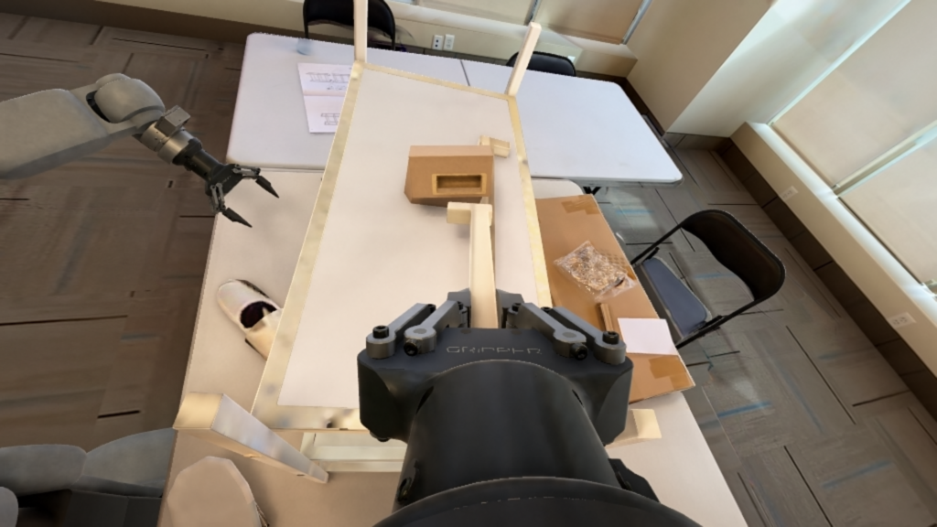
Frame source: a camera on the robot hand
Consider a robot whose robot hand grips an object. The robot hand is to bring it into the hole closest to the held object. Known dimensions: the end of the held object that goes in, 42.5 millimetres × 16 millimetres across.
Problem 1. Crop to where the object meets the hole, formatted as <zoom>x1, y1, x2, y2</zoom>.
<zoom>350, 130, 540, 320</zoom>
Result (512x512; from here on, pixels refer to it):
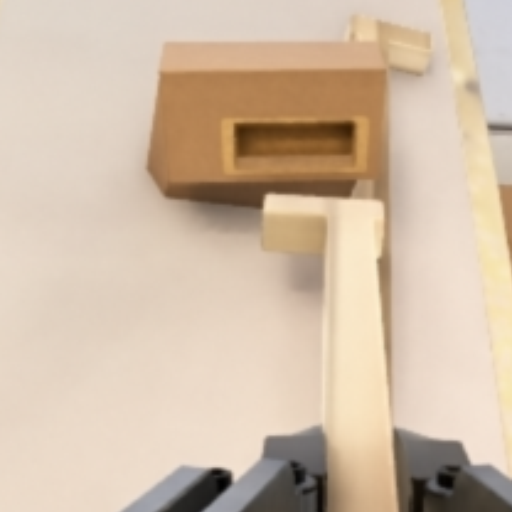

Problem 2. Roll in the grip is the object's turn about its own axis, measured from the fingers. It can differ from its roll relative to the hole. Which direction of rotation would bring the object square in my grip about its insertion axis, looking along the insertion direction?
Counterclockwise

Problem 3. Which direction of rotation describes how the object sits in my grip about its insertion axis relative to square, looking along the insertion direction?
Clockwise
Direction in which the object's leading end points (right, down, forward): [0.01, -0.54, 0.84]
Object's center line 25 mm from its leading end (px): (322, 246)
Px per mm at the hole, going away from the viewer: 2.6
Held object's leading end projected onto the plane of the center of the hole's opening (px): (319, 198)

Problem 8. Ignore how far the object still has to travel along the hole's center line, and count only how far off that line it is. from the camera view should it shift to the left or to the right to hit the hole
to the left

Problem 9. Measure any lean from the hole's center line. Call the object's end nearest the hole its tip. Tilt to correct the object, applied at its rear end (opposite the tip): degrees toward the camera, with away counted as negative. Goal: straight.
-4°

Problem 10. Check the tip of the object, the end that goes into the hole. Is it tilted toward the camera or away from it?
Away from it

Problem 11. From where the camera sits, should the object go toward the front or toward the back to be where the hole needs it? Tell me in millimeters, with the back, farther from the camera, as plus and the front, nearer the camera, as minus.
-22.2 mm

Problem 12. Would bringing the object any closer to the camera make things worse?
No
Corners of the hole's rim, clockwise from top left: (232, 122), (357, 121), (355, 168), (234, 169)
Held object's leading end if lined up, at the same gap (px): (297, 163)
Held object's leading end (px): (322, 216)
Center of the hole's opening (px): (295, 145)

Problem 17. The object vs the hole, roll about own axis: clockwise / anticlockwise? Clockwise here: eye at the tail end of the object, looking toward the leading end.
Clockwise

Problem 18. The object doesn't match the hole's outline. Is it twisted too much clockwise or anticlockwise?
clockwise
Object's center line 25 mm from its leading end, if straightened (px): (328, 250)
